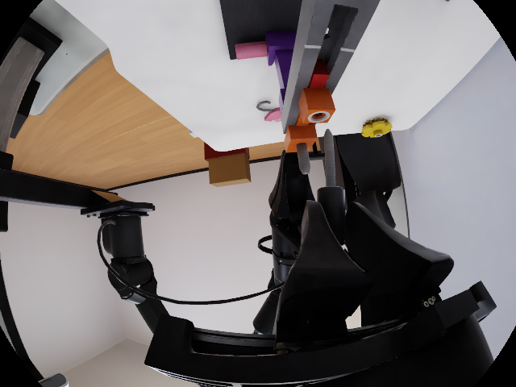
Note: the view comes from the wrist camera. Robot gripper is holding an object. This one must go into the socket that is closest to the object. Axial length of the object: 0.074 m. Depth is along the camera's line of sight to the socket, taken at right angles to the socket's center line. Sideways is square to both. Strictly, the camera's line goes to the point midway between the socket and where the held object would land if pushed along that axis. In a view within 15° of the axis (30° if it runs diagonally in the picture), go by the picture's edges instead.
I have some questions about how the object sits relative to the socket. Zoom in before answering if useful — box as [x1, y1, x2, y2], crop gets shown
[290, 80, 390, 180]
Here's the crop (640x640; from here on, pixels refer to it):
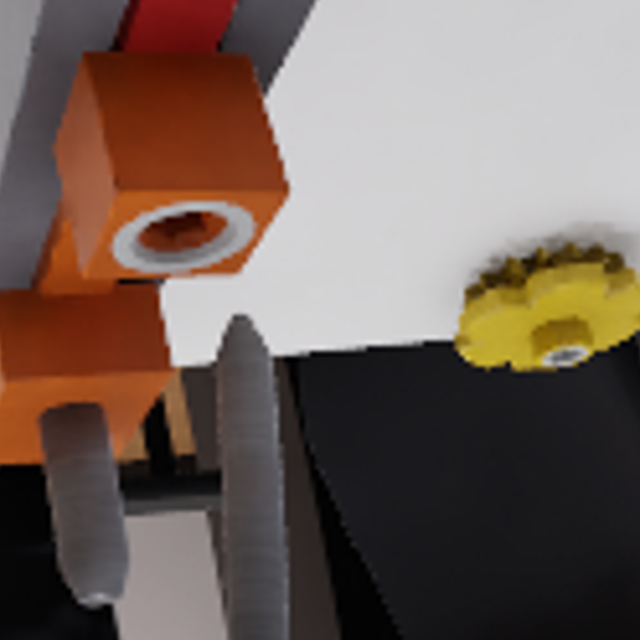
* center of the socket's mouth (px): (183, 238)
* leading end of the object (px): (240, 315)
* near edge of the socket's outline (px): (177, 215)
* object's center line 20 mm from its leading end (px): (252, 495)
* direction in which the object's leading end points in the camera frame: [0.05, -0.99, 0.16]
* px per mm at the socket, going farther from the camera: 4.5
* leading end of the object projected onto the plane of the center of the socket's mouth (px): (225, 257)
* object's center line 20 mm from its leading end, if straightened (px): (279, 497)
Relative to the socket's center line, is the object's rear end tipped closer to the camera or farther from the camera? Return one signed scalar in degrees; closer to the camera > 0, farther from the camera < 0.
4.6
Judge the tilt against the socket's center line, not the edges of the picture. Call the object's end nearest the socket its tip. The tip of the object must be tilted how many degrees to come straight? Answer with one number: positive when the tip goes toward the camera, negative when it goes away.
+4.6°
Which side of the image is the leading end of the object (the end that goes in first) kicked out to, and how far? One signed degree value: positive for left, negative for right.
-7.4°
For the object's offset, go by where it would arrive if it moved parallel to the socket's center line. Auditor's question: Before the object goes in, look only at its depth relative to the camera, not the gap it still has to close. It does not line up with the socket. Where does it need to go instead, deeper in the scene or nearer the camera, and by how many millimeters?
Nearer the camera, 6.3 mm
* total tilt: 8.7 deg
